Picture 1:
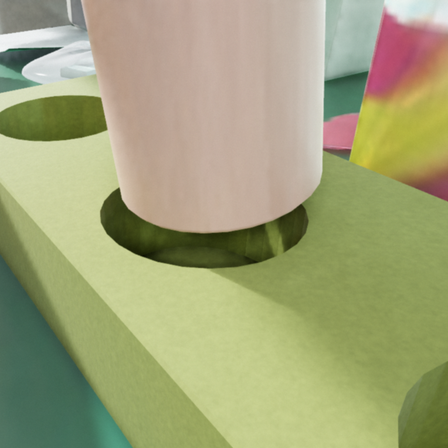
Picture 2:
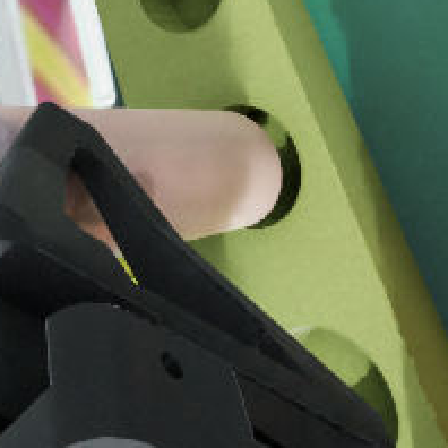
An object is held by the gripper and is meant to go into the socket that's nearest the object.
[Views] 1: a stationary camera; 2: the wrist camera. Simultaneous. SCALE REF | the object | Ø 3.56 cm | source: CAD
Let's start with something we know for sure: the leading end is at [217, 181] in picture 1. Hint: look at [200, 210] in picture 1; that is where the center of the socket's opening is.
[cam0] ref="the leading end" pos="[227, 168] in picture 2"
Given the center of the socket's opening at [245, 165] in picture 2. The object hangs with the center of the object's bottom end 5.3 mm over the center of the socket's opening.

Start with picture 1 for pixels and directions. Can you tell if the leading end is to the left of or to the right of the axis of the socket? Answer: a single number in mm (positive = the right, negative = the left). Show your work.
Leading end at [217, 181], socket at [200, 210]
Gap along the axis ≈ 5.3 mm
Pushed straight in, it lands at [215, 206]
Its miss has a component of 14.6 px to the right
Scale that way ≈ 5.4 px/mm
Offset = 14.6 / 5.4 = 2.7 mm
=> 2.7
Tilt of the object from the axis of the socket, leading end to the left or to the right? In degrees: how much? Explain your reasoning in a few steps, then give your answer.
Leading end at [217, 181]
20 mm back along its center line: [206, 76]
If it were straight, that would be at [223, 72]
The difference has a component of 16.8 px to the left
At about 6.17 px/mm, that's 16.8 / 6.17 = 2.7 mm
Its back end leans asin(2.7 / 20) = 8° that way, so its leading end points to the right
=> right, 8°
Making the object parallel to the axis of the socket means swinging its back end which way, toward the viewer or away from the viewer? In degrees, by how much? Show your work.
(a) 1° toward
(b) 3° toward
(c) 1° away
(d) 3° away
If it were straight, the object would be seen about 64° from end-on
It's seen about 61° from end-on
Its back end leans 64 - 61 = 3° toward the viewer, so its leading end points away from the viewer
=> d
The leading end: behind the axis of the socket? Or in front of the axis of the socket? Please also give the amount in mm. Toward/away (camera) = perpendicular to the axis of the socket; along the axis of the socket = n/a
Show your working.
Picture 1: leading end at [217, 181], socket at [200, 210]
Picture 2: leading end at [227, 168], socket at [245, 165]
Let g be the gap along the axis, d the offset away from picture 1's camera, and s the offset to the right in picture 1
s ≈ 2.7 mm
In picture 1 it looks 5.5 mm out along the axis: 0.88 g + 0.48 d - 0.01 s = 5.5
In picture 2 it looks 0.4 mm across the axis (down is positive): 0.89 d - 0.45 s = 0.4
Solving: g = 5.3 mm, d = 1.8 mm
=> behind, 1.8 mm
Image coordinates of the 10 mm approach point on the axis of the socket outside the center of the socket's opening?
[202, 161]
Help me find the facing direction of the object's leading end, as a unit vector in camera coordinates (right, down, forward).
[0.21, 0.82, 0.53]
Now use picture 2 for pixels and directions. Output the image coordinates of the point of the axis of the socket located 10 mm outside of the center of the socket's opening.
[227, 166]
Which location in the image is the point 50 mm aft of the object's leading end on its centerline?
[150, 176]
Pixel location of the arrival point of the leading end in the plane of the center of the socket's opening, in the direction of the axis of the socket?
[236, 167]
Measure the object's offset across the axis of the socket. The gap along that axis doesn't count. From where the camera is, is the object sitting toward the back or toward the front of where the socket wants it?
back
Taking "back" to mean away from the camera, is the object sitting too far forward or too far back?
too far back
